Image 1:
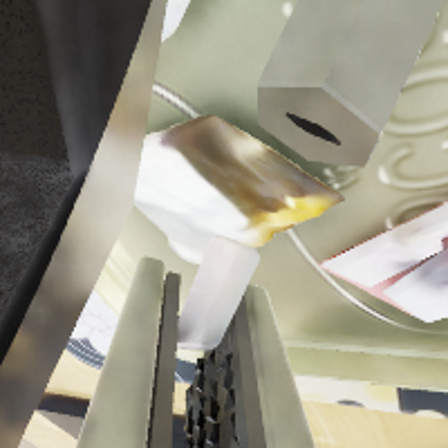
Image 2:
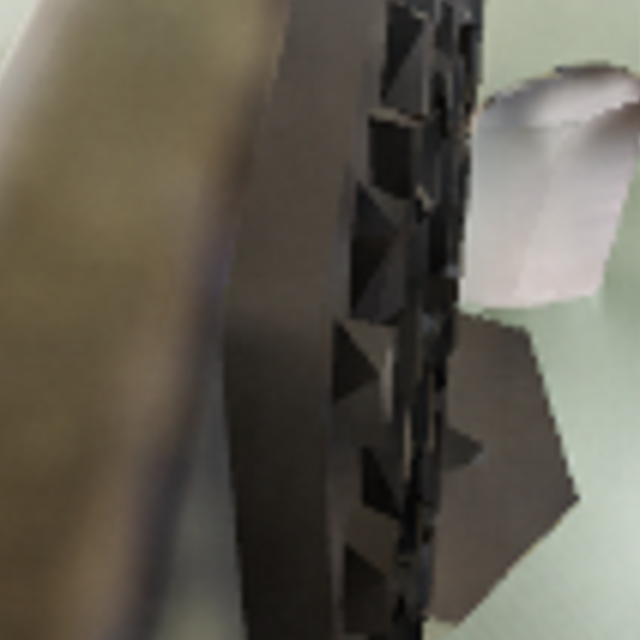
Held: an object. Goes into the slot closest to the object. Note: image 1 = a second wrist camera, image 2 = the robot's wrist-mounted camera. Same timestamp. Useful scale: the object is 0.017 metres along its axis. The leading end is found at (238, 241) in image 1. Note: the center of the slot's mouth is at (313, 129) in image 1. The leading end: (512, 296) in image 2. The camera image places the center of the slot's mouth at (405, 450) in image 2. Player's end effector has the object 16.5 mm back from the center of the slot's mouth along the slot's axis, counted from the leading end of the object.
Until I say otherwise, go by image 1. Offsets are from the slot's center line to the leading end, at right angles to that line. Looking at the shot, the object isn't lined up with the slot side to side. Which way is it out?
Left

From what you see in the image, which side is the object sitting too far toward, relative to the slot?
The left

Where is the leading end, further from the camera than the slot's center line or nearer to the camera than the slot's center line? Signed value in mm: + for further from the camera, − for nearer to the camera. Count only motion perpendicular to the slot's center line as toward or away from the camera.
+3.2

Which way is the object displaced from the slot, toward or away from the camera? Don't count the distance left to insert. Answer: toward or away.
away

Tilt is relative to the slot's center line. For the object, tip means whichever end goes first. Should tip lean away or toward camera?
away

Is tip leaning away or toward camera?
toward
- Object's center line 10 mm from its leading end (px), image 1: (208, 308)
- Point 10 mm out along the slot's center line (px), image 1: (280, 198)
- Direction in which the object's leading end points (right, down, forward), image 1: [0.41, -0.89, -0.20]
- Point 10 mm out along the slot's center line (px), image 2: (439, 405)
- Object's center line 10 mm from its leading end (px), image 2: (547, 173)
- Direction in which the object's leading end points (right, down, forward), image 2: [-0.18, 0.63, 0.76]
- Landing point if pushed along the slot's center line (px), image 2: (446, 385)
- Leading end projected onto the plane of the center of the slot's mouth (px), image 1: (291, 131)
